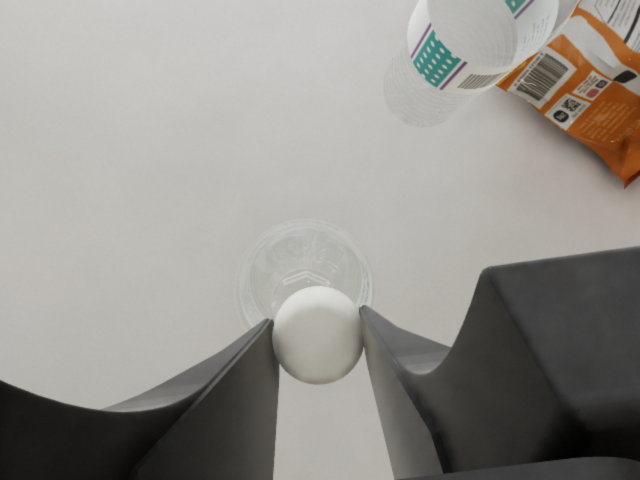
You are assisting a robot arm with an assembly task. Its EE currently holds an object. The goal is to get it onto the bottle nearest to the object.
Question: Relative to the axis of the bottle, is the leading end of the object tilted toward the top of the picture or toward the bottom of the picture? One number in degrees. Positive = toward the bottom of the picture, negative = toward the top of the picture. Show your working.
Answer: Leading end at [318, 329]
10 mm back along its center line: [318, 339]
If it were straight, that would be at [319, 337]
The difference has a component of 2.8 px toward the bottom of the picture
At about 3.32 px/mm, that's 2.8 / 3.32 = 0.8 mm
Its back end leans asin(0.8 / 10) = 5° that way, so its leading end points toward the top of the picture
=> -5
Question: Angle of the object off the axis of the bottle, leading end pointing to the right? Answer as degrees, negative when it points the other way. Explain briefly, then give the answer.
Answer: Leading end at [318, 329]
10 mm back along its center line: [318, 339]
If it were straight, that would be at [319, 337]
The difference has a component of 1.4 px to the left
At about 3.34 px/mm, that's 1.4 / 3.34 = 0.4 mm
Its back end leans asin(0.4 / 10) = 2° that way, so its leading end points to the right
=> 2
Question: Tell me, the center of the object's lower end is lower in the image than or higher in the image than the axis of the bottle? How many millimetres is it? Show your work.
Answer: Leading end at [318, 329], bottle at [305, 307]
Gap along the axis ≈ 8.4 mm
Pushed straight on, it lands at [318, 324]
Its miss has a component of 17.2 px toward the bottom of the picture
Scale that way ≈ 2.92 px/mm
Offset = 17.2 / 2.92 = 5.9 mm
=> 5.9 mm lower
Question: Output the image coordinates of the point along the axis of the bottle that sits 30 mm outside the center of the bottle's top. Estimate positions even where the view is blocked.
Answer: [305, 325]
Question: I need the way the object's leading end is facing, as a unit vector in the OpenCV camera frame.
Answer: [0.02, -0.10, 0.99]
